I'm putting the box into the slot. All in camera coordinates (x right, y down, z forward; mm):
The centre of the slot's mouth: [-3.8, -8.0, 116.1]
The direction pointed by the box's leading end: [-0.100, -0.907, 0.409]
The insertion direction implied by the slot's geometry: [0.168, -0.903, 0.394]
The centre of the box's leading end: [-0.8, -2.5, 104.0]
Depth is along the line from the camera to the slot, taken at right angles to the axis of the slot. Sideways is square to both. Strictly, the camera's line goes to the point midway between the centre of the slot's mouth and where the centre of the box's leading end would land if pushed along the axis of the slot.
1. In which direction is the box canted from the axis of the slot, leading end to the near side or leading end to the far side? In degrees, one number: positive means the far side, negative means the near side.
+2
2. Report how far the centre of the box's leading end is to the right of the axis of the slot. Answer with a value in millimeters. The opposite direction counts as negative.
+3.7
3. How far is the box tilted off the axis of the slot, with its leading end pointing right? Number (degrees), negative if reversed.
-15
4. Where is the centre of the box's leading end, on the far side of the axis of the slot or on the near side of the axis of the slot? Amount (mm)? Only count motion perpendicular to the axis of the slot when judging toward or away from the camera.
9.3 mm to the near side
